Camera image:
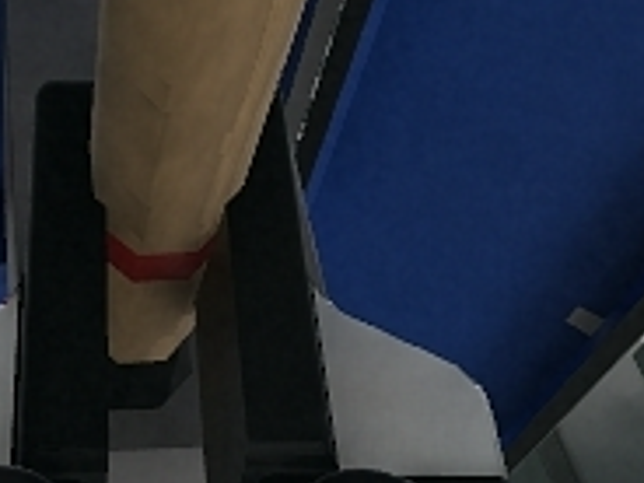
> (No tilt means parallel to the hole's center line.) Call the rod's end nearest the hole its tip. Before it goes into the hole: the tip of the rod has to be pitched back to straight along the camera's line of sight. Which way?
Toward the lens
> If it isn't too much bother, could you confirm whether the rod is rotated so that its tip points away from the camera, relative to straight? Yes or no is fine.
Yes
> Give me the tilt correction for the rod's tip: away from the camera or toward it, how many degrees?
Toward the camera, 9°
